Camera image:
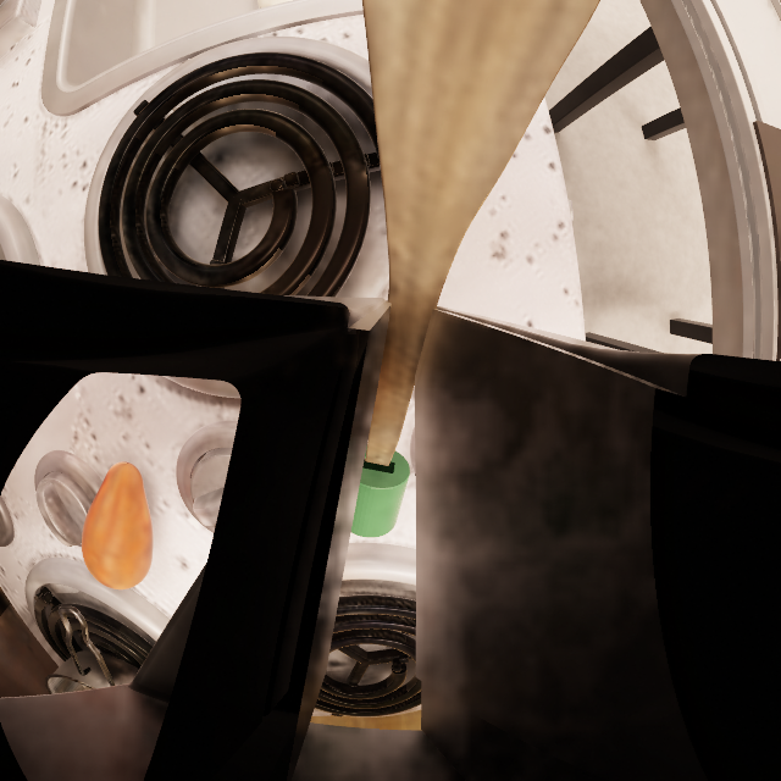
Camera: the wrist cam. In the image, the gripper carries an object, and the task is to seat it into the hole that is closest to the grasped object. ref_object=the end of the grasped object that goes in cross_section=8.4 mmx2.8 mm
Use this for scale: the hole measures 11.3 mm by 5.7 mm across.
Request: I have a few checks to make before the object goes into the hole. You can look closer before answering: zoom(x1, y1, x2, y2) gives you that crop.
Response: zoom(300, 380, 430, 510)
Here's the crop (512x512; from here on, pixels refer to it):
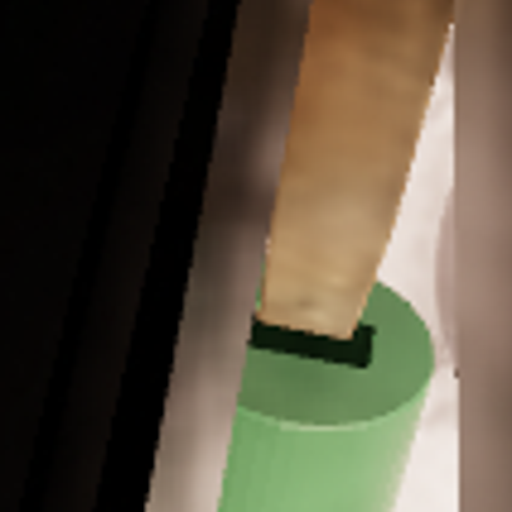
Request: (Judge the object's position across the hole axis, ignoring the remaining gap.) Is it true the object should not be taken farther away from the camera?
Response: No
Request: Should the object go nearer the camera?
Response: No
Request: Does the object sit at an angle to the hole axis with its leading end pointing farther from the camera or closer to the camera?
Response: farther
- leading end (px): (307, 315)
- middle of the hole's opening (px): (305, 334)
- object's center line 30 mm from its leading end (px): (352, 100)
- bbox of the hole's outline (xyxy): [232, 300, 376, 370]
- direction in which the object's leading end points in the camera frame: [-0.12, 0.60, 0.79]
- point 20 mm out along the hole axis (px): (347, 134)
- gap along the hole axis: 4.1 mm
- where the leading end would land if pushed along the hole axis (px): (299, 354)
